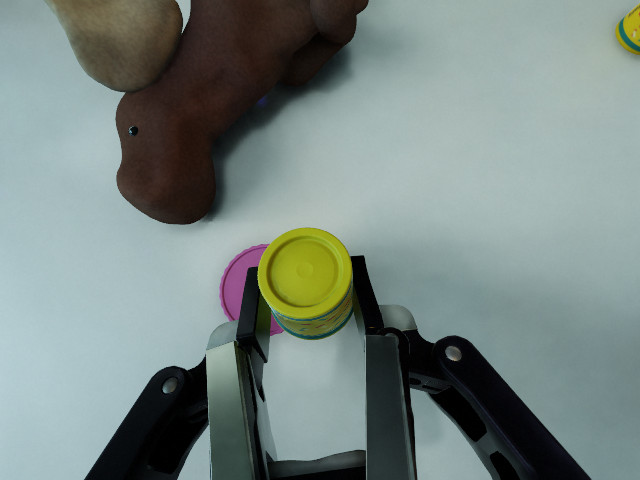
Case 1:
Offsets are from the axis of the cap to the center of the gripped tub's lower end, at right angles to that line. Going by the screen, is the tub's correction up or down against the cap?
The correction is up on the screen.

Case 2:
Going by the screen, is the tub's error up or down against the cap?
The error is down on the screen.

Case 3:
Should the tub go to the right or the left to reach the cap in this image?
The left

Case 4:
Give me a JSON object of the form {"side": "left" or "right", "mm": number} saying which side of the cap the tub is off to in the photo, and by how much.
{"side": "right", "mm": 27}

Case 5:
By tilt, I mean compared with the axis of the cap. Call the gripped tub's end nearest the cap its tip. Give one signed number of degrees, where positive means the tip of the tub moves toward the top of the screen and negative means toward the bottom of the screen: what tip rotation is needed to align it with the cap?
14

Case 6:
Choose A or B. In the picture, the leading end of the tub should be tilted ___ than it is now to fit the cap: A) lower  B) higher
B

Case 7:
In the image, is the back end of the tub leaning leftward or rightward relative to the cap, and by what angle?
Leftward, 7°
